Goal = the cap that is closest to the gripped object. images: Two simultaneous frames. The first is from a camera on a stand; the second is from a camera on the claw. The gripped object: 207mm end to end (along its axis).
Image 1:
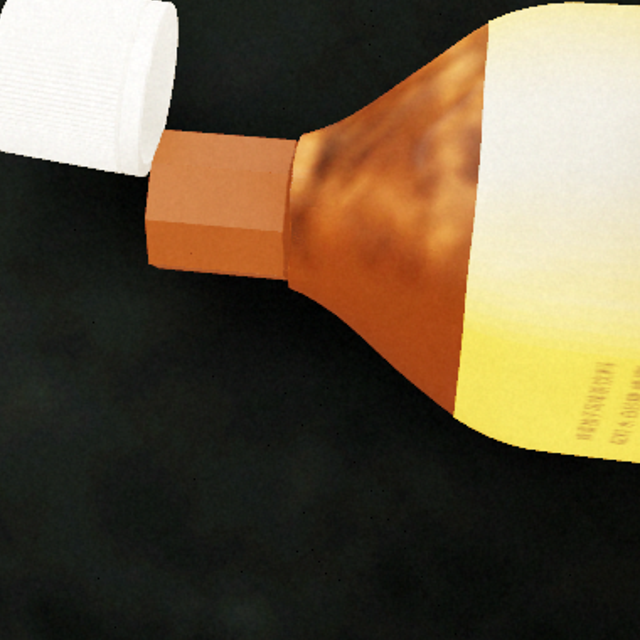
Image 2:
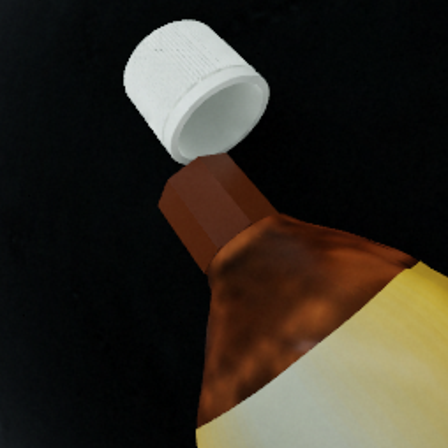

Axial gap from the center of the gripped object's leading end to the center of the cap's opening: 0.42 cm
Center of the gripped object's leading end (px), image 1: (161, 199)
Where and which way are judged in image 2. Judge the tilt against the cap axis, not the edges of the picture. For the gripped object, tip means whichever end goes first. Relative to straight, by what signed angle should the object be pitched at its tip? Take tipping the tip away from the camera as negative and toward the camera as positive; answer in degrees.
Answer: +6.0°
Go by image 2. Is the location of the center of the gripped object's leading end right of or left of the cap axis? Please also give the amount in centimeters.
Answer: Left, 1.47 cm
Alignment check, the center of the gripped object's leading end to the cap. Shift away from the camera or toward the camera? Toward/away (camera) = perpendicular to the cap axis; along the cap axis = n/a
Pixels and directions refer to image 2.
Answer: Toward
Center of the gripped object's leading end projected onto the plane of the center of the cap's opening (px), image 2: (188, 174)
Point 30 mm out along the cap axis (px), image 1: (336, 121)
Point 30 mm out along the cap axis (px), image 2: (302, 217)
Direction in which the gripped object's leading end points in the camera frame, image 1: [-0.99, -0.09, 0.14]
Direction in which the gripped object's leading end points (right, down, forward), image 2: [-0.56, -0.66, 0.50]
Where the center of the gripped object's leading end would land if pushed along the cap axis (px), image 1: (136, 195)
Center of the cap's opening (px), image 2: (222, 122)
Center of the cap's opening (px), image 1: (158, 90)
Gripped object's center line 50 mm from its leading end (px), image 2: (321, 342)
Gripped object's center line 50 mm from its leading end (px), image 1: (468, 226)
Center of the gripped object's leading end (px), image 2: (197, 185)
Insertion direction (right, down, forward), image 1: [-0.98, -0.18, 0.08]
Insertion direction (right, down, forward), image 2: [-0.57, -0.71, 0.41]
